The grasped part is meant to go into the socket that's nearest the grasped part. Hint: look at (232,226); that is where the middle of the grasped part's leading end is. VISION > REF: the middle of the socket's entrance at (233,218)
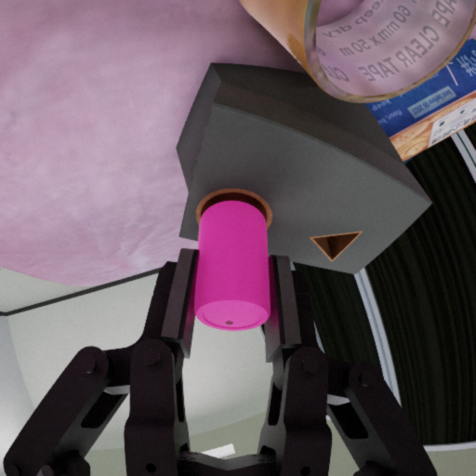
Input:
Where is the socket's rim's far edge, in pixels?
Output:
(232,239)

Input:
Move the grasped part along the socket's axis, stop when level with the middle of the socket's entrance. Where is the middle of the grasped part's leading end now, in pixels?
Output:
(233,218)

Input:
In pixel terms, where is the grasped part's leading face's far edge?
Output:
(231,249)

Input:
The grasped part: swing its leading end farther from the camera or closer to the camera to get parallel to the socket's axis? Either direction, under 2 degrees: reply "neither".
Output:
Closer

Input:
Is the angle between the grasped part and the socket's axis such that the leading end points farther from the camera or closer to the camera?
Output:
Farther

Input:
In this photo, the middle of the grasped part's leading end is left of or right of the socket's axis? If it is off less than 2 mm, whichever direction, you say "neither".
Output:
neither

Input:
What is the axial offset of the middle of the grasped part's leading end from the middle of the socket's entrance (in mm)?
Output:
6.0

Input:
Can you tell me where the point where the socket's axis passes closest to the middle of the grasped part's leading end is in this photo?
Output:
(233,226)

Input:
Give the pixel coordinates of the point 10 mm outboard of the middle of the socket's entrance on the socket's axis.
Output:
(233,233)

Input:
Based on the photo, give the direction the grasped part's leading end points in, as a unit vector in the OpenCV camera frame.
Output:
[0.01, -0.71, 0.70]
